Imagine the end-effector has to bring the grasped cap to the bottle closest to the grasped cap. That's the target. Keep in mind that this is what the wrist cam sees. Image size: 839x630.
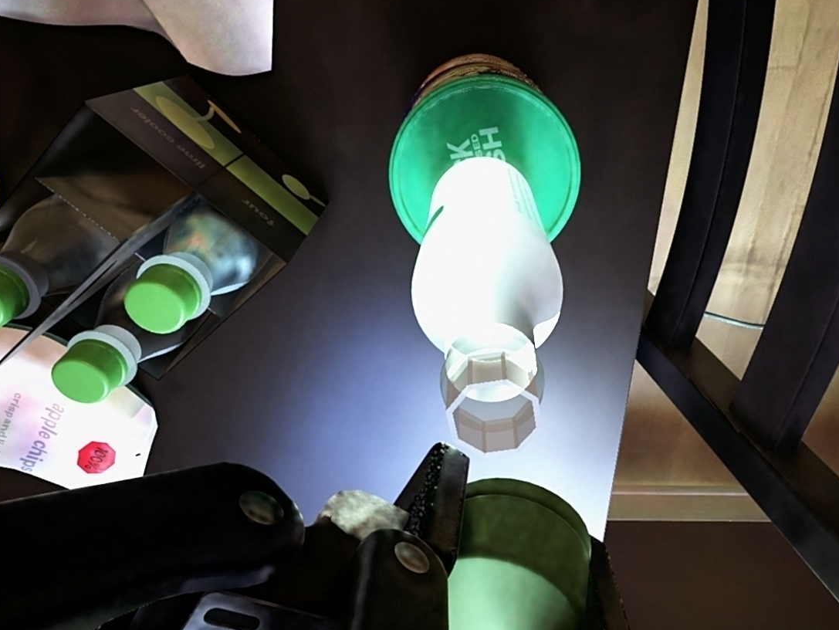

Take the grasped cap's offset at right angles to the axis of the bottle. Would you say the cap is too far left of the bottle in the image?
No
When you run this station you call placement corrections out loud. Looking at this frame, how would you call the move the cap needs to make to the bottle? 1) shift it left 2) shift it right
1
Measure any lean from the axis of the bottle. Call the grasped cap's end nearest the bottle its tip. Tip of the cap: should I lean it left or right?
Left.
